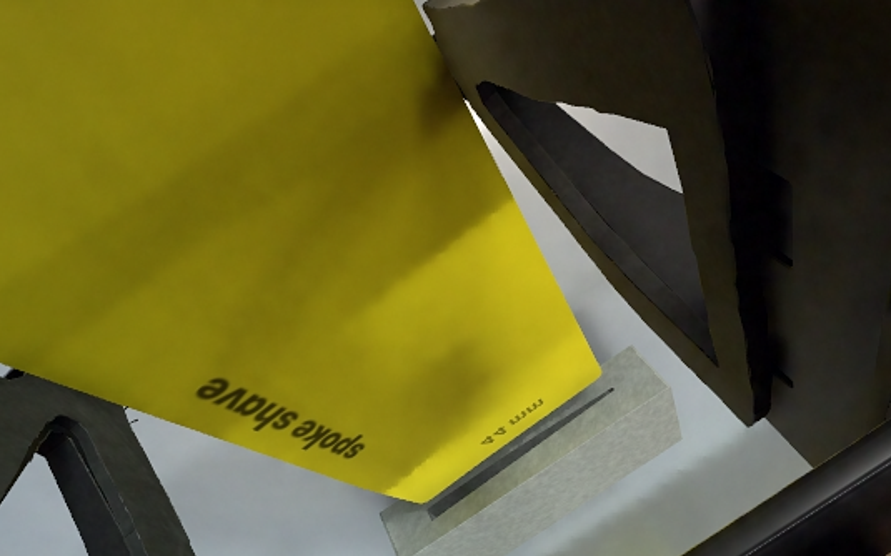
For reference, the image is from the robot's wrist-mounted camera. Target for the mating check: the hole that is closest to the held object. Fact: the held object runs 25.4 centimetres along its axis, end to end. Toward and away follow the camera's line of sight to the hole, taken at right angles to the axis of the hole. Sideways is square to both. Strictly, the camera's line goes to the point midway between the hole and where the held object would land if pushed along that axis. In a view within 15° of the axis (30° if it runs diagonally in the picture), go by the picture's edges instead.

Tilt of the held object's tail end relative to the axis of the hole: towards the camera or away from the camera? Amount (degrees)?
9° towards

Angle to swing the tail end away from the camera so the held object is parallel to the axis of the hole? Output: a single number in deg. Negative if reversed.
+9

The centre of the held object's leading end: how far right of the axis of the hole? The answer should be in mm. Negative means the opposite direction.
-0.2

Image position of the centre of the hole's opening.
[519, 450]

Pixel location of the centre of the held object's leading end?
[511, 440]

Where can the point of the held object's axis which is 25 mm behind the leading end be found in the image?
[485, 418]

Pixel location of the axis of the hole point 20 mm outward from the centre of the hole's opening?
[500, 424]

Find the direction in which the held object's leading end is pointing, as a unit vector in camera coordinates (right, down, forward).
[0.36, 0.31, 0.88]

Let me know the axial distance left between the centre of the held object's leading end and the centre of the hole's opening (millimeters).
8.6

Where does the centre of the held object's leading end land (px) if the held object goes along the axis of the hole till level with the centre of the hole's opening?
[519, 450]
